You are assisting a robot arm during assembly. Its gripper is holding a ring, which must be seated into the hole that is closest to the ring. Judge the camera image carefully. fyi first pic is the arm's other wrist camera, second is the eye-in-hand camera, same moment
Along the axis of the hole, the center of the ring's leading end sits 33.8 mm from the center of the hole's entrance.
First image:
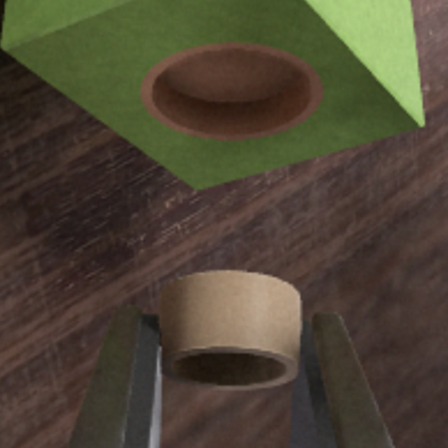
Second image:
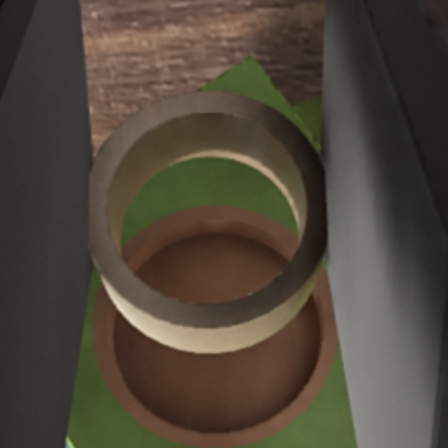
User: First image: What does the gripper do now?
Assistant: It's lined up and straight, so push it straight in.
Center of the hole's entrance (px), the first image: [231, 94]
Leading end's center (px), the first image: [229, 296]
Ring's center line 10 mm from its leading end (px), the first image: [229, 363]
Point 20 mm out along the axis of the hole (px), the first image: [232, 206]
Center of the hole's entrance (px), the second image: [215, 324]
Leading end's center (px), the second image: [209, 242]
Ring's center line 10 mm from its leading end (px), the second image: [207, 209]
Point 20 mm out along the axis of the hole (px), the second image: [210, 290]
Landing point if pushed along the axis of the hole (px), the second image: [218, 310]
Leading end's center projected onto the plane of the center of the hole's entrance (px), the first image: [228, 100]
